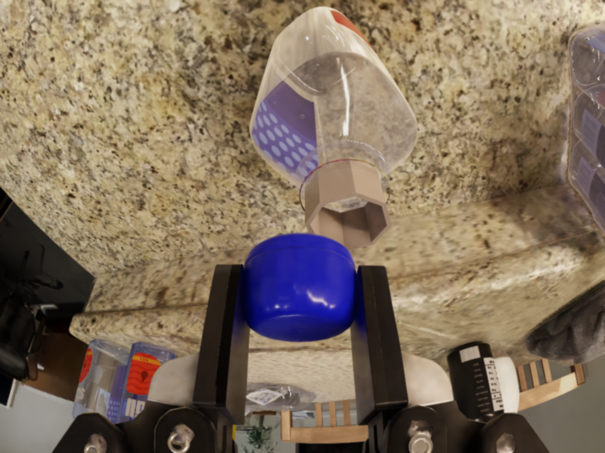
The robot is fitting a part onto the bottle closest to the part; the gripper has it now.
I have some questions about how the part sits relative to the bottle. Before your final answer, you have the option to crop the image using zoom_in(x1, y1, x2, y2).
zoom_in(170, 120, 430, 380)
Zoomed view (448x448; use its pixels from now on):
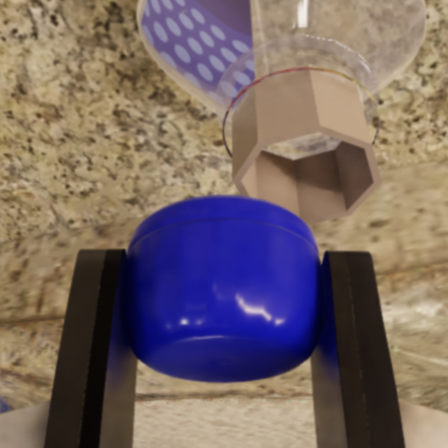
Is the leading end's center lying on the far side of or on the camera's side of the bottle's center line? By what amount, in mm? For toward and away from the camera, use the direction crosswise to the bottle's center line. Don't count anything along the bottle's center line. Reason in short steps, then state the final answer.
Leading end at (222, 245), bottle at (308, 181)
Gap along the axis ≈ 10.4 mm
Pushed straight on, it lands at (223, 197)
Its miss has a component of 11.4 px away from the camera
Scale that way ≈ 3.67 px/mm
Offset = 11.4 / 3.67 = 3.1 mm
Answer: Far side, 3.1 mm
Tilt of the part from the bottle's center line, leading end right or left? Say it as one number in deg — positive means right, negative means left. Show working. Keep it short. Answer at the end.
Leading end at (222, 245)
20 mm back along its center line: (223, 358)
If it were straight, that would be at (221, 355)
The difference has a component of 0.4 px right
At about 6.69 px/mm, that's 0.4 / 6.69 = 0.1 mm
Its tail end leans asin(0.1 / 20) = 0° that way
Answer: 0
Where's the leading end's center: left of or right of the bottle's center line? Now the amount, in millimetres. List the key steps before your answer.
Leading end at (222, 245), bottle at (308, 181)
Gap along the axis ≈ 10.4 mm
Pushed straight on, it lands at (223, 197)
Its miss has a component of 86.5 px left
Scale that way ≈ 5.64 px/mm
Offset = 86.5 / 5.64 = 15.3 mm
Answer: Left, 15.3 mm
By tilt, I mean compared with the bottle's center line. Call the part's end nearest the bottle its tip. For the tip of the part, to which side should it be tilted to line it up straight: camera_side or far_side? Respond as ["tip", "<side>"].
["tip", "far_side"]
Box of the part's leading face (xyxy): [130, 191, 315, 286]
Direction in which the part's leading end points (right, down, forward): [-0.01, -0.80, 0.60]
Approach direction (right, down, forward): [0.00, -0.75, 0.66]
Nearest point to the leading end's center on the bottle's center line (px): (314, 229)
